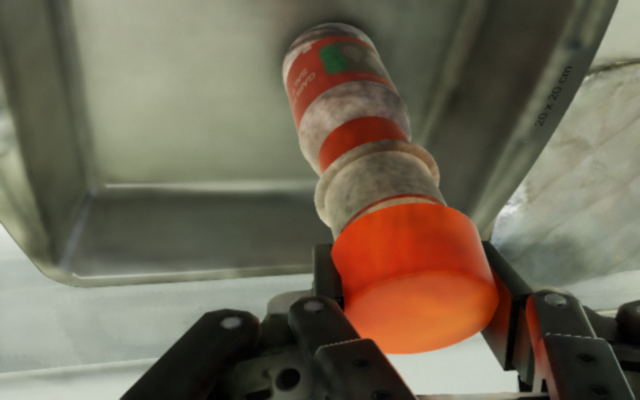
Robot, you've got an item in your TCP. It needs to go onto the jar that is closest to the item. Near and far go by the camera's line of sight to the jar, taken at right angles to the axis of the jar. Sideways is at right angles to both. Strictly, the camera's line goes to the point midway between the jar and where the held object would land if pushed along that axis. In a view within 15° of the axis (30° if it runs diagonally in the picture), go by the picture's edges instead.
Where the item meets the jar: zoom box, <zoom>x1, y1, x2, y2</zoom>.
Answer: <zoom>250, 100, 500, 350</zoom>
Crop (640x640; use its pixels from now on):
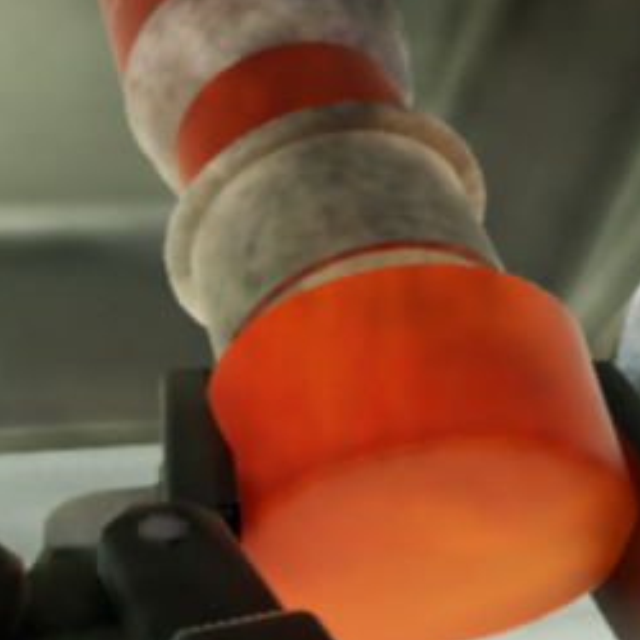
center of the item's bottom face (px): (394, 386)
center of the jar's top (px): (372, 353)
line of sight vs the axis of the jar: 51°
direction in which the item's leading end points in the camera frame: [-0.06, -0.74, 0.67]
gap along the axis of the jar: 13 mm
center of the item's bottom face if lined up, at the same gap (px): (404, 432)
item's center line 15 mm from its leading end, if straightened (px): (436, 489)
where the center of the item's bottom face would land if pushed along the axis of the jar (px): (362, 307)
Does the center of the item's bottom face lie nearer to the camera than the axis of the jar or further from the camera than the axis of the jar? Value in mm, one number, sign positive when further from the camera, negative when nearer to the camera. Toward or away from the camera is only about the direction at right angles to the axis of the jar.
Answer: -9
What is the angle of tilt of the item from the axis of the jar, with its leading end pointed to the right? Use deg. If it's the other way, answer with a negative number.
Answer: +9
